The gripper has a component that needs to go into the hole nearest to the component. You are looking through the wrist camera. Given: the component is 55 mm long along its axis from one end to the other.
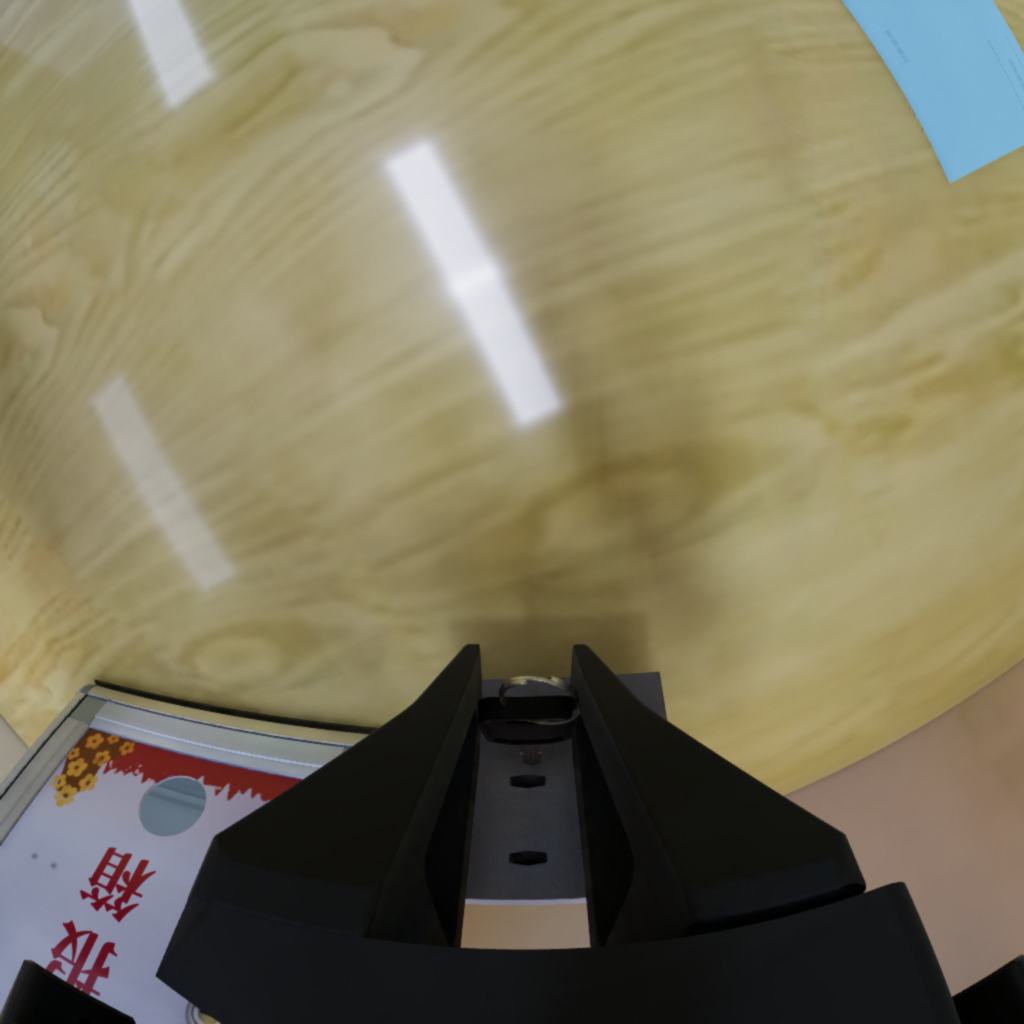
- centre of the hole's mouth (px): (527, 781)
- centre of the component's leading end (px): (532, 763)
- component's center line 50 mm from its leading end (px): (524, 694)
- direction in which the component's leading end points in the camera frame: [0.06, 0.69, 0.72]
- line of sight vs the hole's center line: 16.0°
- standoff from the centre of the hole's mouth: 1.8 mm
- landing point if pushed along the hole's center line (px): (532, 765)
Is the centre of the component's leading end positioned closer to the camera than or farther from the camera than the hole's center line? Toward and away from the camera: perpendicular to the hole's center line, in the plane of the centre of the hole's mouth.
farther
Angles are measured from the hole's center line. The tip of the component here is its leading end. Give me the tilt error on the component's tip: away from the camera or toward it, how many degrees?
Away from the camera, 2.0°
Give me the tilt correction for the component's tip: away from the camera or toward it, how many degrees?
Toward the camera, 2.0°
